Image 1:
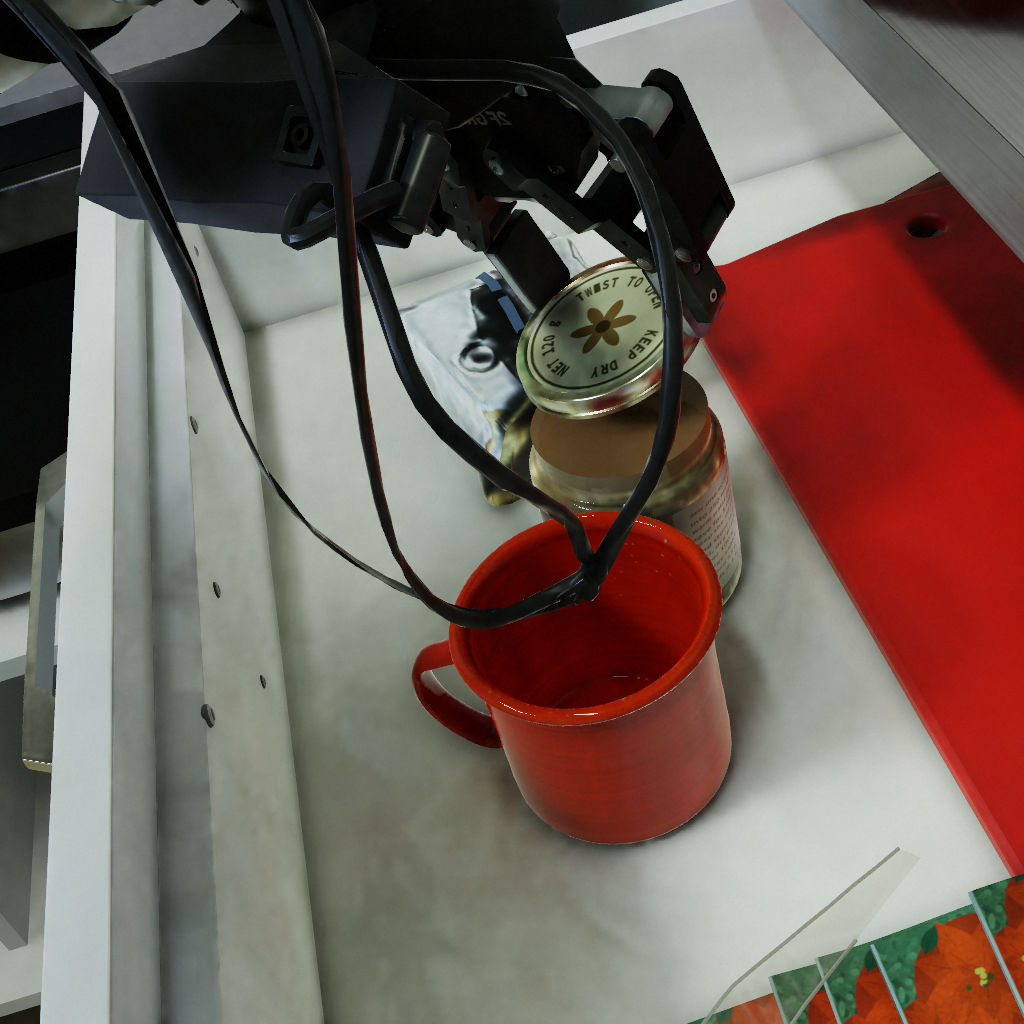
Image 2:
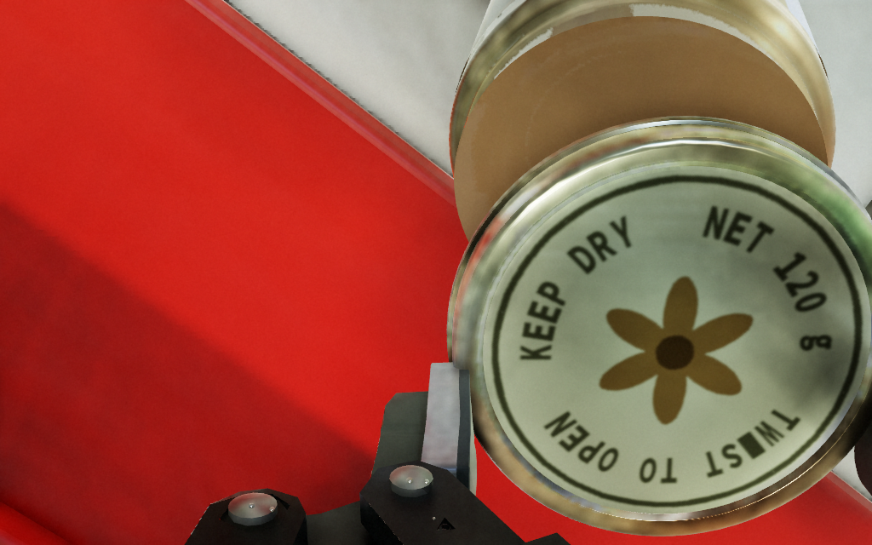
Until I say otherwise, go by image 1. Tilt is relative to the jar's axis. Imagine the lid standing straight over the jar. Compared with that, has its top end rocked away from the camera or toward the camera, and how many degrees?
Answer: Toward the camera, 4.1 degrees.
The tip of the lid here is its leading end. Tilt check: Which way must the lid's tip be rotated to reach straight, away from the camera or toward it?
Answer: The tip must be rotated 4.1° toward the camera.
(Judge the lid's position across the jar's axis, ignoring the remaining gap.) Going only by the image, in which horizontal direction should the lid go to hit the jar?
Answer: Leftward
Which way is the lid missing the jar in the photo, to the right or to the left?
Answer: It's missing it to the right.
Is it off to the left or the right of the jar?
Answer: right
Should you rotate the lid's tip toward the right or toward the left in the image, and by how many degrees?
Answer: Toward the left, 15.7°
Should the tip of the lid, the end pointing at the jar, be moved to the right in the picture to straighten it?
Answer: No
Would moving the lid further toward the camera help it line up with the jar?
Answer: Yes
